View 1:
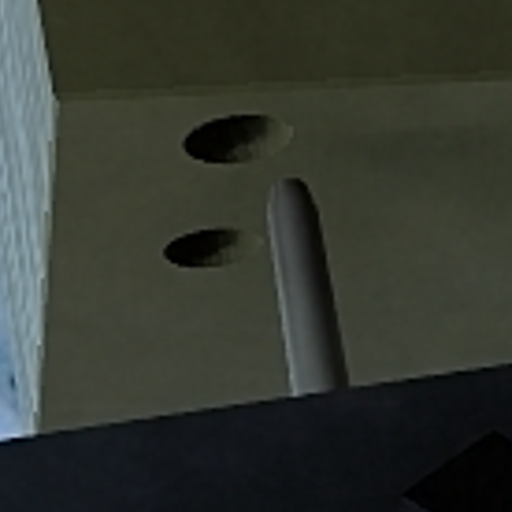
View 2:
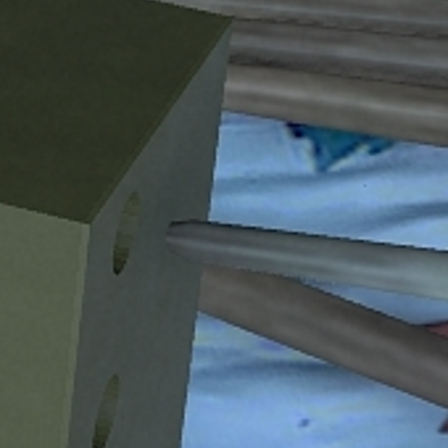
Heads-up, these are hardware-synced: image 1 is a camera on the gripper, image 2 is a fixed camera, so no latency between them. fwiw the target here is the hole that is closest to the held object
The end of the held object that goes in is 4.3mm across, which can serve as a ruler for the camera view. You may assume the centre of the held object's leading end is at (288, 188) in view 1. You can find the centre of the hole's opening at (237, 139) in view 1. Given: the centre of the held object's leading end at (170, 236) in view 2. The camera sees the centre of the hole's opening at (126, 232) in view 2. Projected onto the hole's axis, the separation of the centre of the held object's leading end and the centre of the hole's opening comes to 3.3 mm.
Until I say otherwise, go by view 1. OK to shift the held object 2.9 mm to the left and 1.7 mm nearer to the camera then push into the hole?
No. Swing the held object's back end 7° further from the camera, pivoting on its leading end. Then make that move, and slide it straight in.
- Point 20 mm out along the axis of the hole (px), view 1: (286, 415)
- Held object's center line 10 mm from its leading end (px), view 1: (309, 317)
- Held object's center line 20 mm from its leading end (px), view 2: (390, 267)
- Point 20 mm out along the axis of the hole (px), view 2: (346, 286)
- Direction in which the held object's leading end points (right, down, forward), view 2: [-0.92, -0.10, 0.39]
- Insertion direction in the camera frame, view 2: [-0.93, -0.20, 0.31]
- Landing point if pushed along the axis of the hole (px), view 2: (135, 228)
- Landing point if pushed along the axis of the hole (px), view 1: (280, 144)

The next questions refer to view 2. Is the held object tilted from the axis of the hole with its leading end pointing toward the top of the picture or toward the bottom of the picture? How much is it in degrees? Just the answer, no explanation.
Down, 5°
